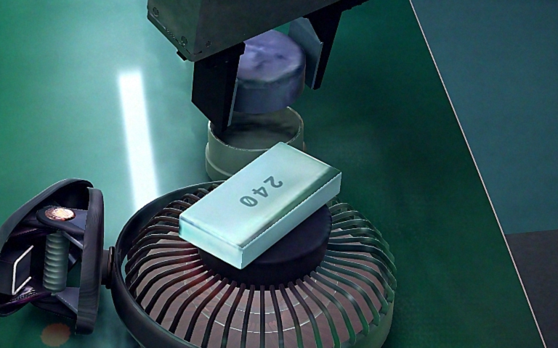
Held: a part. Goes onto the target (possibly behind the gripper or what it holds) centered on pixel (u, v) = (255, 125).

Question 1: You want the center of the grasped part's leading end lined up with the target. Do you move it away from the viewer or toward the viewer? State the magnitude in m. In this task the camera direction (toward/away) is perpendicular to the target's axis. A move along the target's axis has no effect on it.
toward, 0.0028 m

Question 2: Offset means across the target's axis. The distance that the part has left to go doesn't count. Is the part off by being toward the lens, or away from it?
Away from the lens, 2.8 mm.

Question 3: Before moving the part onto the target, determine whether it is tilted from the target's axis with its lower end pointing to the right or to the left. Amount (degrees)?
left, 2°

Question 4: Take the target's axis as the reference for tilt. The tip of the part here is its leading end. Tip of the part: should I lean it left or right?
Right.

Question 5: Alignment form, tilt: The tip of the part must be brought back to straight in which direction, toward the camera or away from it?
The tip must be brought back 4° toward the camera.

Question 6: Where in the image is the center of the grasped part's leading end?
[252, 82]

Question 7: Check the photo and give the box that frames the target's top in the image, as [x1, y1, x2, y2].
[208, 99, 303, 151]

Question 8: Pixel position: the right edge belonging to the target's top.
[303, 124]

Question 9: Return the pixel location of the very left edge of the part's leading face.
[201, 81]

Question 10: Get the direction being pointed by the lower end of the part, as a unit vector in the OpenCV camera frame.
[-0.04, 0.78, 0.62]

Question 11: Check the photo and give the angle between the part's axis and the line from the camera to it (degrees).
54°

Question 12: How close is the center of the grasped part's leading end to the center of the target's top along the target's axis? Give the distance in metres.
0.0288 m

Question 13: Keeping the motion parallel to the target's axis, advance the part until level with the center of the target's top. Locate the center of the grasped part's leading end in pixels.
[253, 122]

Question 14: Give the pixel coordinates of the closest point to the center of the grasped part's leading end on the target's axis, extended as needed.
[255, 85]

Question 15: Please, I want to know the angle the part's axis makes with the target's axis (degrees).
4°
